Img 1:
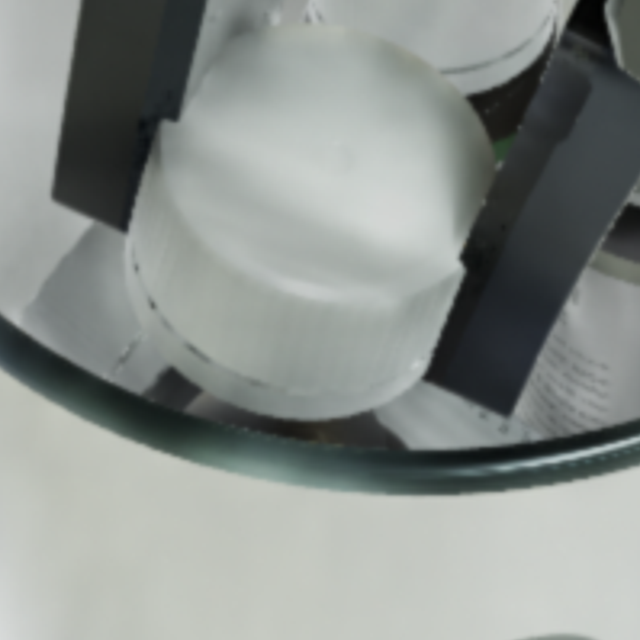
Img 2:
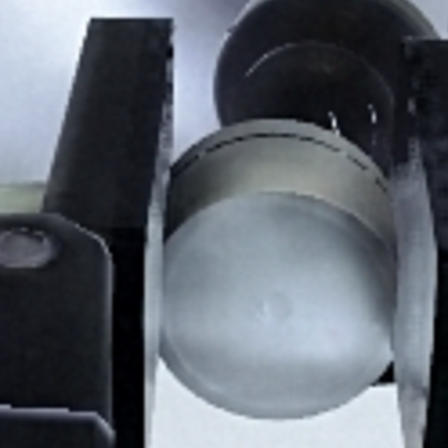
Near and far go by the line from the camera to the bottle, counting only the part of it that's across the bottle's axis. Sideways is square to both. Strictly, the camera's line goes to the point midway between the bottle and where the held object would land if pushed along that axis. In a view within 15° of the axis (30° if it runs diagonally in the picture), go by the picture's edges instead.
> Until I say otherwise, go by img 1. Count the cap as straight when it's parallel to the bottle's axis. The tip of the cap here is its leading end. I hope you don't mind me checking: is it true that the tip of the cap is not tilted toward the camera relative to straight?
Yes
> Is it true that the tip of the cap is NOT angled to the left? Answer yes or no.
no
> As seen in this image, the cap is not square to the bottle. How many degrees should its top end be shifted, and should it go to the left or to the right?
13 degrees, to the left
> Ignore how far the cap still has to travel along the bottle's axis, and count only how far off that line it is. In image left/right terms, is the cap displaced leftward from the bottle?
No
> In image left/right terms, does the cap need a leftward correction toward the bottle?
Yes
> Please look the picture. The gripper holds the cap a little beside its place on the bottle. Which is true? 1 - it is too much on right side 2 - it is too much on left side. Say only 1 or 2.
1
